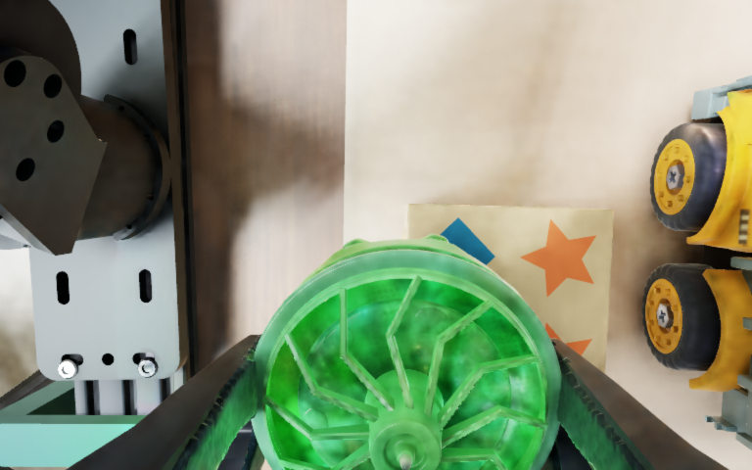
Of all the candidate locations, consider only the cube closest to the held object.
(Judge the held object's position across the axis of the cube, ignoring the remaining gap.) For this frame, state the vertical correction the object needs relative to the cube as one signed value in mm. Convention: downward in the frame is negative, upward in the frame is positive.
+4.1 mm

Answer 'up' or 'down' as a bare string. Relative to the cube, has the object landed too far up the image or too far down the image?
down

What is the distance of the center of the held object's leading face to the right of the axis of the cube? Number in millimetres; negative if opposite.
-25.5

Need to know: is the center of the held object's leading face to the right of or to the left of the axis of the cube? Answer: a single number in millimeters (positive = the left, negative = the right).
25.5

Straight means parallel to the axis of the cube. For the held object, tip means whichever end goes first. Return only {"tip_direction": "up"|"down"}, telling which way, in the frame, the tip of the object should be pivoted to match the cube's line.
{"tip_direction": "down"}
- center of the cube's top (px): [506, 308]
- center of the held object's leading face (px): [402, 348]
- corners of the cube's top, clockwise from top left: [407, 202], [617, 208], [605, 413], [400, 404]
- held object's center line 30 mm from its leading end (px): [404, 435]
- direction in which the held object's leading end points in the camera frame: [0.04, -0.21, 0.98]

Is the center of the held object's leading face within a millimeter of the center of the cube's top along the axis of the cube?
no
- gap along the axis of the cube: 21.3 mm
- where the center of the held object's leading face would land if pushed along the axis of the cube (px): [401, 324]
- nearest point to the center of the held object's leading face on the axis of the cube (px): [529, 330]
